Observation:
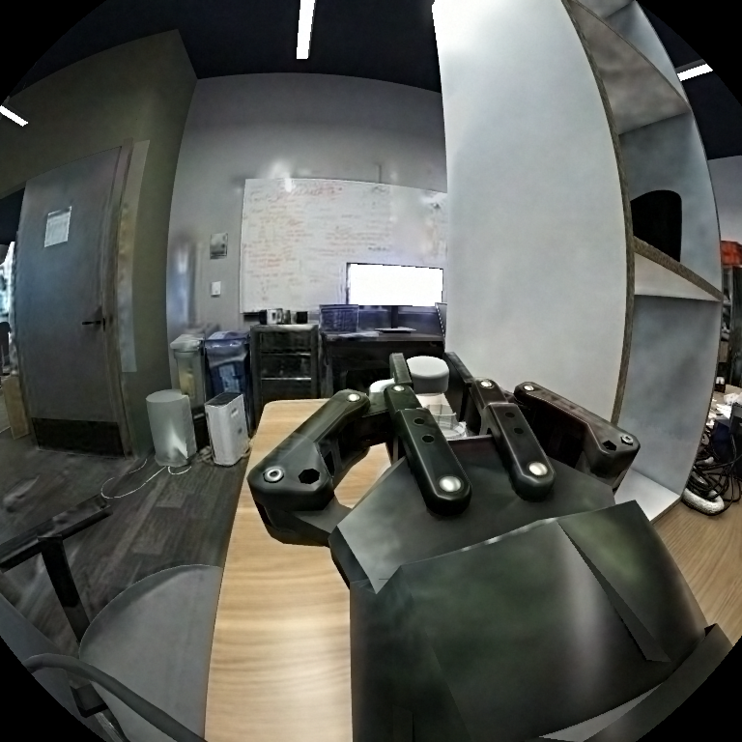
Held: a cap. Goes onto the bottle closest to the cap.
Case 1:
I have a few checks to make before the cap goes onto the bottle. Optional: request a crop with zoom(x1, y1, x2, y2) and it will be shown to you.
zoom(360, 320, 480, 440)
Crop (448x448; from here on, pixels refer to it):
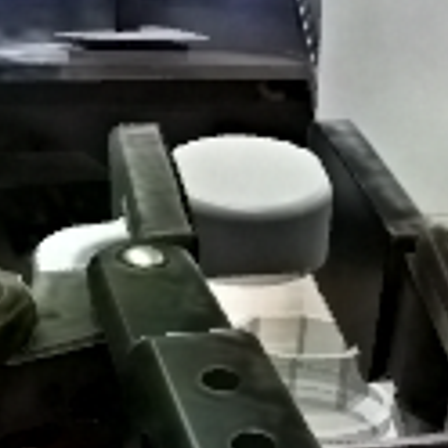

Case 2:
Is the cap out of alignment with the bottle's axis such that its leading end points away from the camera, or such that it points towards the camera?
away

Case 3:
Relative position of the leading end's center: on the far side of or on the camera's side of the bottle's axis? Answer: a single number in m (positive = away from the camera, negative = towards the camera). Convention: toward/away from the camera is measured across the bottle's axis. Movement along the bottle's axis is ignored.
0.014

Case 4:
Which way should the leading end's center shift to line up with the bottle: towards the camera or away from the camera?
towards

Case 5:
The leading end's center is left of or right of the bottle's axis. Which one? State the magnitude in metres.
left, 0.009 m

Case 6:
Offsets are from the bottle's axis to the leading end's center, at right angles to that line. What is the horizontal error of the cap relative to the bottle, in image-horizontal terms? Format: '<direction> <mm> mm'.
left 9 mm
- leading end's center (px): (241, 240)
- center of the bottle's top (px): (299, 334)
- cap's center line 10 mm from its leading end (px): (245, 177)
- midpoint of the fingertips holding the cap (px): (231, 178)
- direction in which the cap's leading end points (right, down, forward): [0.03, 0.89, 0.45]
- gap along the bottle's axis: 0.009 m
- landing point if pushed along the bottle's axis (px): (237, 300)
